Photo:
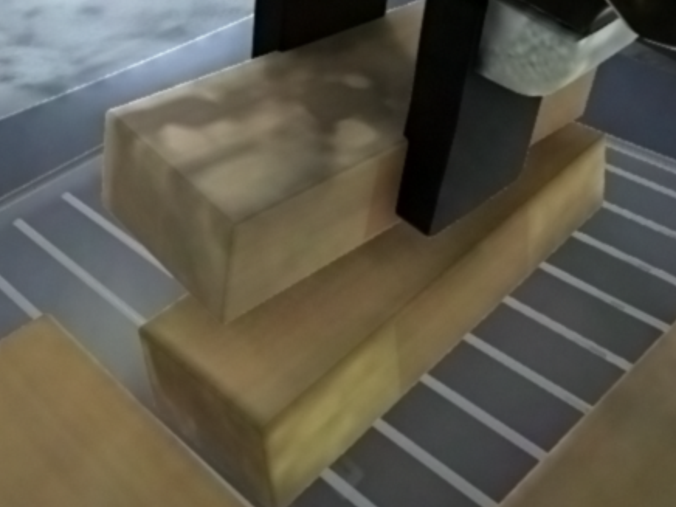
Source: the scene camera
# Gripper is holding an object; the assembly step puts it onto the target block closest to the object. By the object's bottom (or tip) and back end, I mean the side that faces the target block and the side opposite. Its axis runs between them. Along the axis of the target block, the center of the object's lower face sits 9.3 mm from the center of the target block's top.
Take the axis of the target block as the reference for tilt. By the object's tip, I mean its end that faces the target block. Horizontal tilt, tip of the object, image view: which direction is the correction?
Right
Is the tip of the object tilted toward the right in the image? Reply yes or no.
no
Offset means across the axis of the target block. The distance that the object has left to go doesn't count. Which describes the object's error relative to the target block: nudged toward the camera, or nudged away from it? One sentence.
It's nudged away from the camera.
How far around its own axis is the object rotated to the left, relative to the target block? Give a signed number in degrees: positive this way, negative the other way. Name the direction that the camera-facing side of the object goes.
1
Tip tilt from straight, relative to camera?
2° away from the camera.
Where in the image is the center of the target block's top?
[398, 218]
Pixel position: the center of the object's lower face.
[373, 154]
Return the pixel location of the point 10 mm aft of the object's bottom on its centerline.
[384, 97]
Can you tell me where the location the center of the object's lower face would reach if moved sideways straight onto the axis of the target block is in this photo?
[394, 166]
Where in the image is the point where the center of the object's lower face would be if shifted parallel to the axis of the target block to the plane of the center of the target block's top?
[377, 206]
